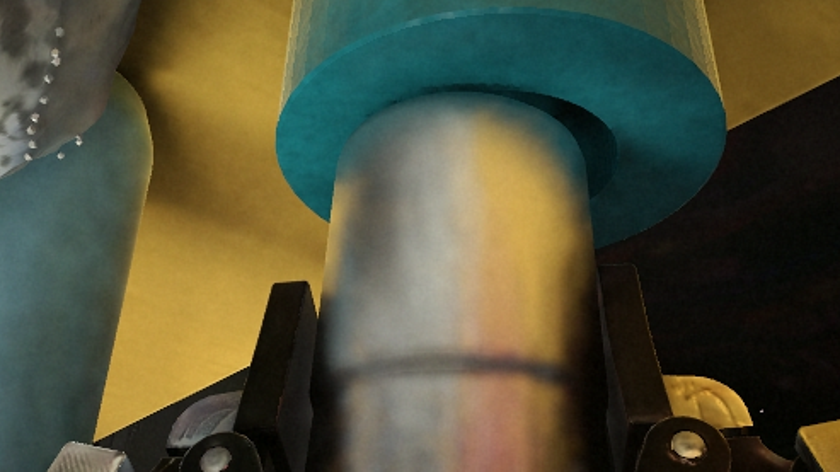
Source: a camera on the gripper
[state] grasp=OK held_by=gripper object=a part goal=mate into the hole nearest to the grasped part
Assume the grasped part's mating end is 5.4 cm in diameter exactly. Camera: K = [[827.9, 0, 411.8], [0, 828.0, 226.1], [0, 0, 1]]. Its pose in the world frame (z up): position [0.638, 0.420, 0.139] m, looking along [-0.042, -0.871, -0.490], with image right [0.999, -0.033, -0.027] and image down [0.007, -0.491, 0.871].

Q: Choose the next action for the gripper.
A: Shift the part 7.8 mm right and 7.3 mm farther from the camera. Then push it straight in.
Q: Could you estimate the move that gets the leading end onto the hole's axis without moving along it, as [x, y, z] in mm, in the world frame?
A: [8.1, -6.9, 0.0]
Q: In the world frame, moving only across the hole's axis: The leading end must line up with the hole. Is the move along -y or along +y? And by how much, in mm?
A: 6.9 mm -y
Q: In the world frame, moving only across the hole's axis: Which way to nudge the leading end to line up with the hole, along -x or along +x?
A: +x
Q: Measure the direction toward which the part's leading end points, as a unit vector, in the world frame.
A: [0.01, -0.01, -1.00]
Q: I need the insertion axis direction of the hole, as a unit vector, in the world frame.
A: [0.00, 0.00, -1.00]
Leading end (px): (460, 157)
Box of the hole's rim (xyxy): [375, 91, 619, 225]
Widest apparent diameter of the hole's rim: 244 px
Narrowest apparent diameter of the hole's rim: 135 px
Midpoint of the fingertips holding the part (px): (455, 297)
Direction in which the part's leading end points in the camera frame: [0.04, -0.87, 0.50]
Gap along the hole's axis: 2.3 mm
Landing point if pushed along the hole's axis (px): (460, 149)
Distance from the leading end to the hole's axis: 10.7 mm
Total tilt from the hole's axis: 0.8°
